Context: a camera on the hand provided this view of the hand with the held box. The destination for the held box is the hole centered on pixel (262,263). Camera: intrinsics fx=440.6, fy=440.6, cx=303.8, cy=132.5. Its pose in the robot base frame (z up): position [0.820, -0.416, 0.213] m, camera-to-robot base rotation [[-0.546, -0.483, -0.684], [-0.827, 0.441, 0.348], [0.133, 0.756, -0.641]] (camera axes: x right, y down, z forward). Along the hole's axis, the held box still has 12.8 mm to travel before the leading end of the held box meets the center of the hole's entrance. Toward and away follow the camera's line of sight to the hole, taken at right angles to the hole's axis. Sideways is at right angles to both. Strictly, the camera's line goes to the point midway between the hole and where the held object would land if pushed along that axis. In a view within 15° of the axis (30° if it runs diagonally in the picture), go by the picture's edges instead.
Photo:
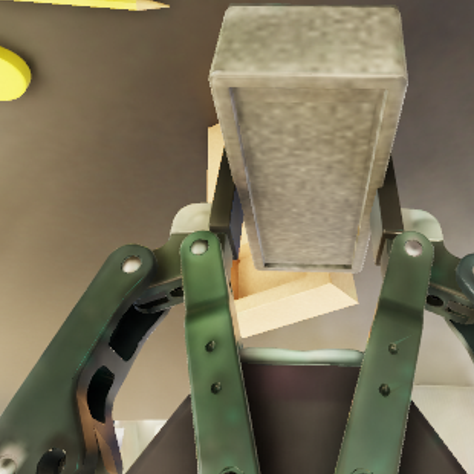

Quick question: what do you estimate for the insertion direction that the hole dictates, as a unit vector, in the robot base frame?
[-0.99, 0.12, 0.00]
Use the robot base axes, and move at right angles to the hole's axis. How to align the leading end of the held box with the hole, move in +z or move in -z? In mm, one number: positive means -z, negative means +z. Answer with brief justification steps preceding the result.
Move down in the image ≈ 21.2 mm, along [0.09, 0.73, 0.68]
Move away from the camera ≈ 26.3 mm, along [0.08, 0.67, -0.73]
z: 21.2 × 0.68 + 26.3 × -0.73 = -4.8 mm
So: 4.8
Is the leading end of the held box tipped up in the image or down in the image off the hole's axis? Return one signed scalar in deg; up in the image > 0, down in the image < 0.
-16
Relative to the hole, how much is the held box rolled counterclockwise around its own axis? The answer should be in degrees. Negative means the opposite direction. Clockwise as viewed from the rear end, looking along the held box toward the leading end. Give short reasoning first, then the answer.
Across its leading end, its midline runs from [258, 242] to [360, 244]
Matched to the hole, that would run from [258, 251] to [358, 236]
So it's rolled about 10° clockwise
So: -10
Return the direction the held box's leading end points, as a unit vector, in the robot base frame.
[-0.84, 0.54, -0.06]
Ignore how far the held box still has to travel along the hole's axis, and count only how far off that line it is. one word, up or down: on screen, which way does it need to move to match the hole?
down
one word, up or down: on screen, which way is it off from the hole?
up
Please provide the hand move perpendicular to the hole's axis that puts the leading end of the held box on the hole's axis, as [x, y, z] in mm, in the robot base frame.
[4.1, 33.2, -4.9]
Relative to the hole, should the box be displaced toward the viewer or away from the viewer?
Away from the viewer
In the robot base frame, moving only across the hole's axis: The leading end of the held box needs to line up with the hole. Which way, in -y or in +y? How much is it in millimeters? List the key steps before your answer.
Move down in the image ≈ 21.2 mm, along [0.09, 0.73, 0.68]
Move away from the camera ≈ 26.3 mm, along [0.08, 0.67, -0.73]
y: 21.2 × 0.73 + 26.3 × 0.67 = 33.1 mm
So: 33.1 mm +y
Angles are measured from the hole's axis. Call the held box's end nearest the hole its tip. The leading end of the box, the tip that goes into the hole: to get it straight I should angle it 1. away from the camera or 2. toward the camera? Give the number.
2
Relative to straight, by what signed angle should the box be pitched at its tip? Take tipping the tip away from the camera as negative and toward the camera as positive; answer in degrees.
+20°
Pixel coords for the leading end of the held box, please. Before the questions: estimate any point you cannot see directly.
[309, 243]
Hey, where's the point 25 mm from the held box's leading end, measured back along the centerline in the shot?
[309, 220]
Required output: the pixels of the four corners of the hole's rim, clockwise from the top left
[221, 252], [300, 223], [308, 276], [222, 304]
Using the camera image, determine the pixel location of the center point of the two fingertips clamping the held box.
[309, 154]
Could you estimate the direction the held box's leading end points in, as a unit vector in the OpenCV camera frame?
[0.01, 0.60, 0.80]
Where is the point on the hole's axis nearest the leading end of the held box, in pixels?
[249, 255]
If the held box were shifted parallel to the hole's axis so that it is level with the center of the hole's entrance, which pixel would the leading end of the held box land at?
[320, 252]
